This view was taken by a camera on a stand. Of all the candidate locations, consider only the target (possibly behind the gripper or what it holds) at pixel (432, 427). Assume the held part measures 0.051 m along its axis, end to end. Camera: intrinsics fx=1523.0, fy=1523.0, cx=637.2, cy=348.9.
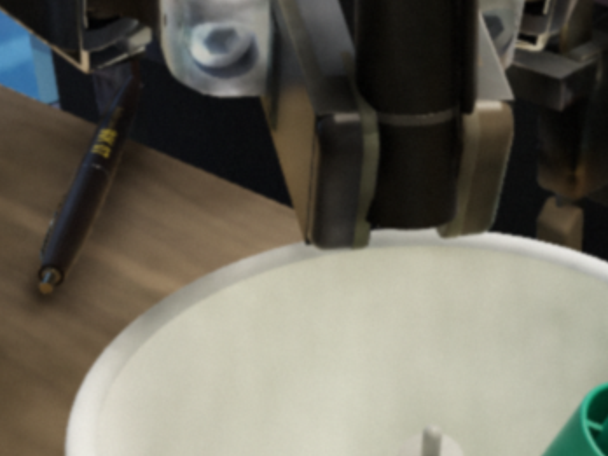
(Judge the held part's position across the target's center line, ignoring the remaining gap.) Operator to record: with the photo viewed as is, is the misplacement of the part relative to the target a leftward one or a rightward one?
Leftward
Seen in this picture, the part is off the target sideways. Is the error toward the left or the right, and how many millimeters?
Toward the left, 3 mm
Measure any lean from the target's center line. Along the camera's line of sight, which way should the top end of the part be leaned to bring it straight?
Toward the camera
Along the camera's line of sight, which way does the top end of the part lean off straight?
Away from the camera
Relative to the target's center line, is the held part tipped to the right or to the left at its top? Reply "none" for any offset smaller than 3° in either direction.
none
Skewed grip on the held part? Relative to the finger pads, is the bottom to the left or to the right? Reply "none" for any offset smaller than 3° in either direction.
none
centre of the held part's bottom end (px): (407, 209)
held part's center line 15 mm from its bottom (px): (408, 91)
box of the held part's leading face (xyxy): [356, 189, 459, 230]
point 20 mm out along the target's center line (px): (430, 299)
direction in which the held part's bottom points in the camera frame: [-0.08, 0.87, 0.48]
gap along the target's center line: 32 mm
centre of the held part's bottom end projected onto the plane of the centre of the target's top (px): (412, 425)
